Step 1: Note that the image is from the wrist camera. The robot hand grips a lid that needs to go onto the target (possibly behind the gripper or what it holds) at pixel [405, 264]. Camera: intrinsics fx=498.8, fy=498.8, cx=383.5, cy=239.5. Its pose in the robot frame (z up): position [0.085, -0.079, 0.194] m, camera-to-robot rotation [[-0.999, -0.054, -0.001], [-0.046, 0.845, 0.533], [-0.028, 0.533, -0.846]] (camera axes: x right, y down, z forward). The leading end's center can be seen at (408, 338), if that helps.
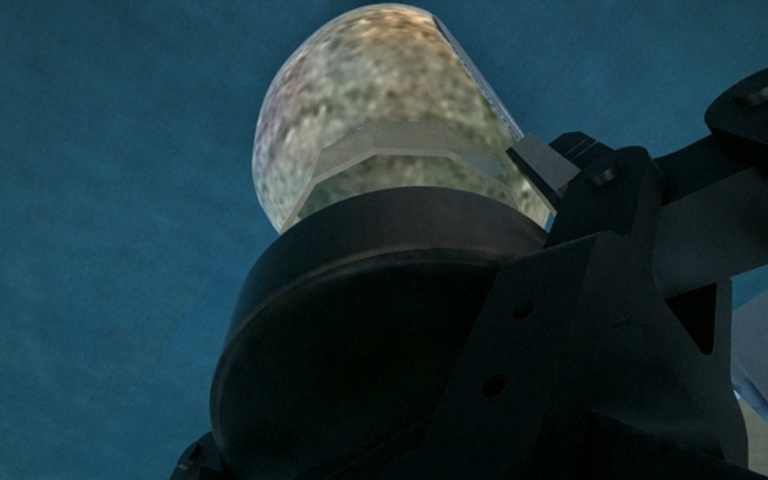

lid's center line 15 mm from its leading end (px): (417, 400)
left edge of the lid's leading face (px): (236, 350)
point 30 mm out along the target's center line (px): (406, 359)
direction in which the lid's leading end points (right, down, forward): [-0.06, -0.51, 0.85]
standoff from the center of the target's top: 24 mm
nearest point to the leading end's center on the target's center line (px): (406, 337)
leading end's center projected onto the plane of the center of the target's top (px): (406, 265)

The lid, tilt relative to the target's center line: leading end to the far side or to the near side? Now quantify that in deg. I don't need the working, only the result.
far side, 1 deg

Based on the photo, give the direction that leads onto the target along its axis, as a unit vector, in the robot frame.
[0.00, 0.00, -1.00]

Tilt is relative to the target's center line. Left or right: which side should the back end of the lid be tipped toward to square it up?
Left

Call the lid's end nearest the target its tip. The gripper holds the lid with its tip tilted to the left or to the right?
The tip is tilted to the left.

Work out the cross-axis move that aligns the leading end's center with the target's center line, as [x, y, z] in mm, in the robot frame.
[0.4, -0.2, 0.0]
